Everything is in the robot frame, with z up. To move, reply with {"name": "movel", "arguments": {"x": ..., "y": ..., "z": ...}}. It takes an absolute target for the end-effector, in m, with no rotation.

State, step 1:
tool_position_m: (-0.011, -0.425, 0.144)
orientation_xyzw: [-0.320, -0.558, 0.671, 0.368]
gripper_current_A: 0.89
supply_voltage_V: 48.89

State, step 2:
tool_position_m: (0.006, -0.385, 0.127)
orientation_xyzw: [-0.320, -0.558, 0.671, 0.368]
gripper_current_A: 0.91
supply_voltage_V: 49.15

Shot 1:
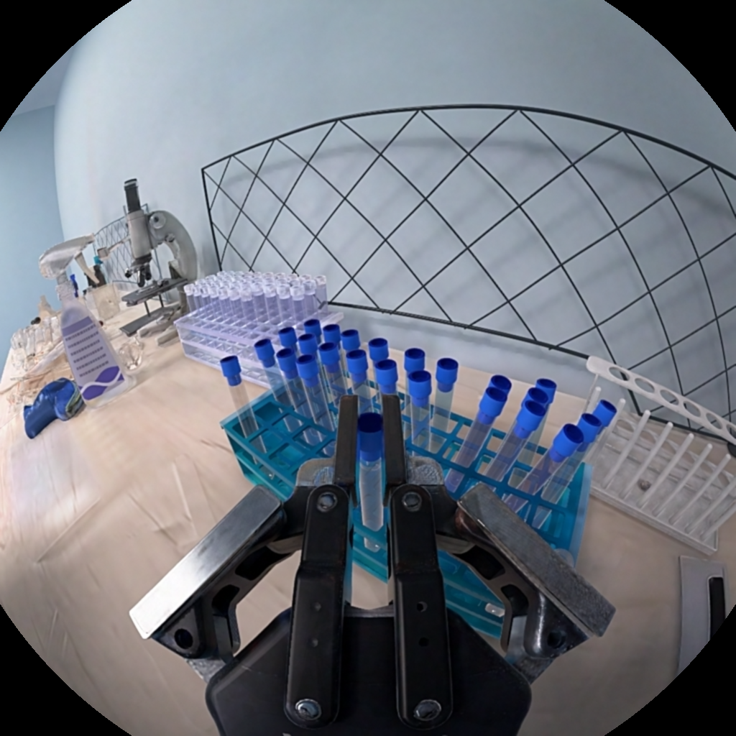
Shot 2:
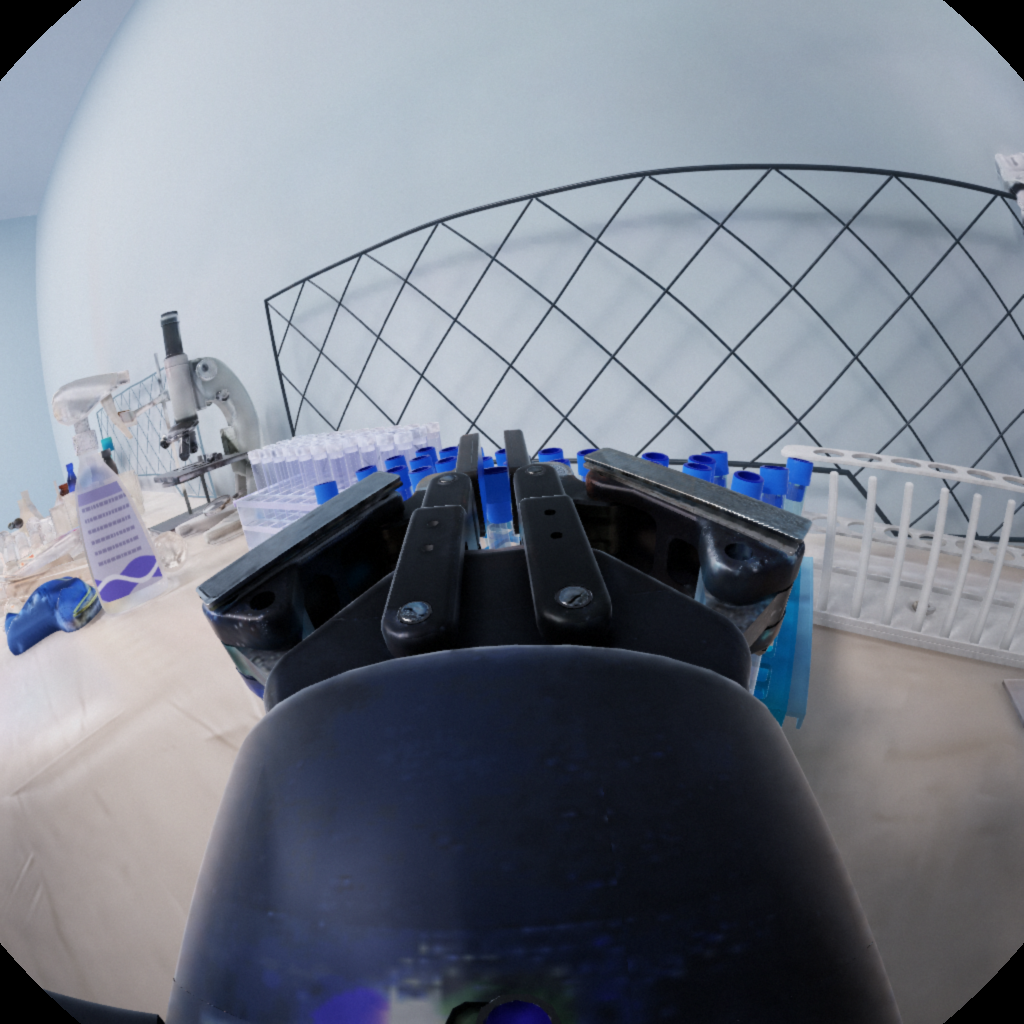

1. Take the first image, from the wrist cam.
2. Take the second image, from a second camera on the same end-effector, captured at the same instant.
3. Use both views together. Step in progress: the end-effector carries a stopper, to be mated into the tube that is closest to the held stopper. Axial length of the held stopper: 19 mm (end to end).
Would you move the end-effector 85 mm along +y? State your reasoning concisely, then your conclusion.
Now at (0.006, -0.385, 0.127)
Move by (0.000, 0.085, 0.000)
x: 0.006 + 0.000 = 0.006
y: -0.385 + 0.085 = -0.300
z: 0.127 + 0.000 = 0.127
Final answer: {"name": "movel", "arguments": {"x": 0.006, "y": -0.300, "z": 0.127}}

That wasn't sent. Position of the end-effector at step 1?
(-0.011, -0.425, 0.144)
